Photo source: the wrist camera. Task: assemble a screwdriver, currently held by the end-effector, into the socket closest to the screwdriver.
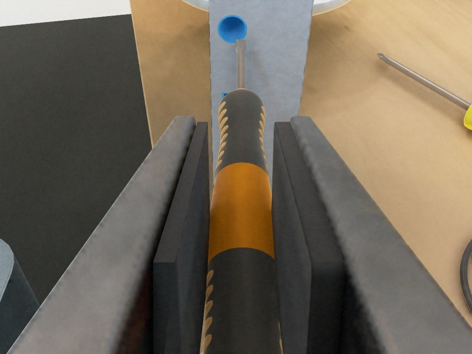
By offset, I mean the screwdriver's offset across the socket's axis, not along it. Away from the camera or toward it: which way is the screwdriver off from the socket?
toward

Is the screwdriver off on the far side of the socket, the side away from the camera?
No

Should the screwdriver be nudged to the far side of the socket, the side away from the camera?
Yes

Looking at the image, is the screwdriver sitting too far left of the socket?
No

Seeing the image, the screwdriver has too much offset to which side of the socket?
The right
